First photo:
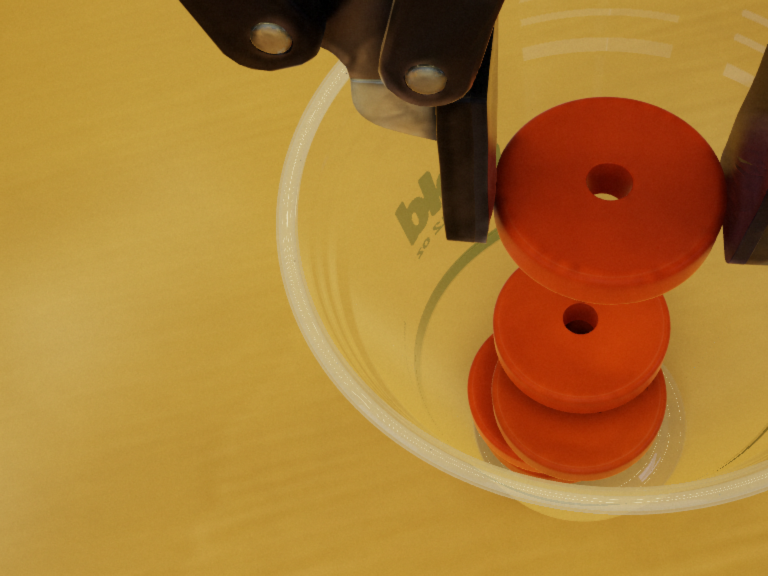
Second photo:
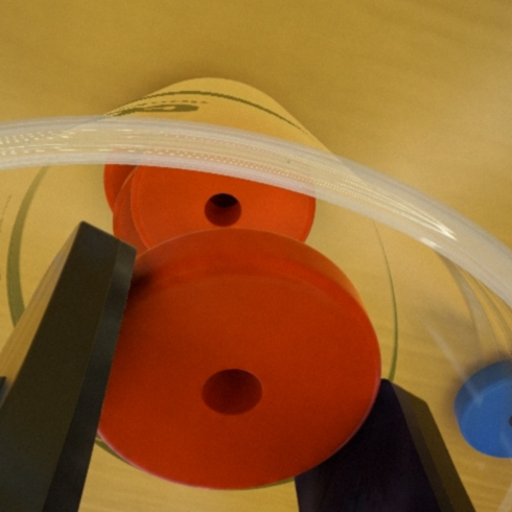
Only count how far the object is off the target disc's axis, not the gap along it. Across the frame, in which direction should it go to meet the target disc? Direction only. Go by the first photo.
left

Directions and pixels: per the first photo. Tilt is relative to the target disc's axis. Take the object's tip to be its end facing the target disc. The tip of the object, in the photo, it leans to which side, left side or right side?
left

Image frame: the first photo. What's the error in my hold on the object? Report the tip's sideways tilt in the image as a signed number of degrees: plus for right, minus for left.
-3.0°

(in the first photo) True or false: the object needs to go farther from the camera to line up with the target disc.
False

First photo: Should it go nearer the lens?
Yes

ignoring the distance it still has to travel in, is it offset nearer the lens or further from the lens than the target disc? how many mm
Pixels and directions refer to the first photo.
further from the lens, 1.5 mm

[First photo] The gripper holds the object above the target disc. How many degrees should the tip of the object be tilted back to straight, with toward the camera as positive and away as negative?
-2.3°

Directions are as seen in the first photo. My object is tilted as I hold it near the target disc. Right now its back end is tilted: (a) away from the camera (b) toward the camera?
a

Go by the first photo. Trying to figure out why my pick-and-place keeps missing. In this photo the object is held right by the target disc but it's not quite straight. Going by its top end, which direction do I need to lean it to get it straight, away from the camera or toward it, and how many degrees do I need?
Toward the camera, 2.3°
